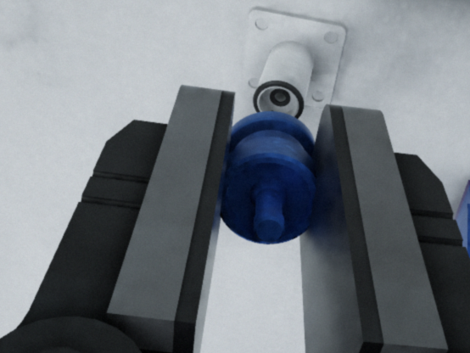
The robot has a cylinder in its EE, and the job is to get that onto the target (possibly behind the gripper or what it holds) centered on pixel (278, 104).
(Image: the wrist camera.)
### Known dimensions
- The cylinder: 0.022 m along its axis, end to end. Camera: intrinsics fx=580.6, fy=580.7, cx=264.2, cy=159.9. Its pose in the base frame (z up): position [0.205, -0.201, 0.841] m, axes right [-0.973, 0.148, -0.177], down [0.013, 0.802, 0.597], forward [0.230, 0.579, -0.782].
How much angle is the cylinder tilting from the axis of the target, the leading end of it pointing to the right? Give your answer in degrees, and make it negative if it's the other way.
-7

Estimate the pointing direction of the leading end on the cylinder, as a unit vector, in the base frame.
[0.20, 0.19, -0.96]

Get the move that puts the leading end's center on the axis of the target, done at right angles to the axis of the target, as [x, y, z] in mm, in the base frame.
[-0.1, -2.5, 0.0]

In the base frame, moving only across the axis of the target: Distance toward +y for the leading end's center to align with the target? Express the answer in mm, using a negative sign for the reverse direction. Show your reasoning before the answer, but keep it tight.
Move to the right ≈ -0.8 mm, along [-0.93, 0.37, 0.00]
Move away from the viewer ≈ -2.3 mm, along [0.37, 0.93, 0.00]
y: -0.8 × 0.37 + -2.3 × 0.93 = -2.4 mm
Answer: -2.4

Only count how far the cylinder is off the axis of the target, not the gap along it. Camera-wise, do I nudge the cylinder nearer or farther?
nearer

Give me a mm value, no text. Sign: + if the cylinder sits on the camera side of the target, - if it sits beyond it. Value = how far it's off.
-2.3

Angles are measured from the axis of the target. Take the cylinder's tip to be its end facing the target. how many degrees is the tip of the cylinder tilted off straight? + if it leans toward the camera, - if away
-15°

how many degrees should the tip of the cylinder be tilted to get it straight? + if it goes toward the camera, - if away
+15°
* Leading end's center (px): (268, 153)
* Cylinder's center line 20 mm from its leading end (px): (269, 221)
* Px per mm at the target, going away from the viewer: 5.2
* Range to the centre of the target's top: 9.5 cm
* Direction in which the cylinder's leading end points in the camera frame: [0.00, -0.42, 0.91]
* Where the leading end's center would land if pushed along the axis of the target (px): (279, 117)
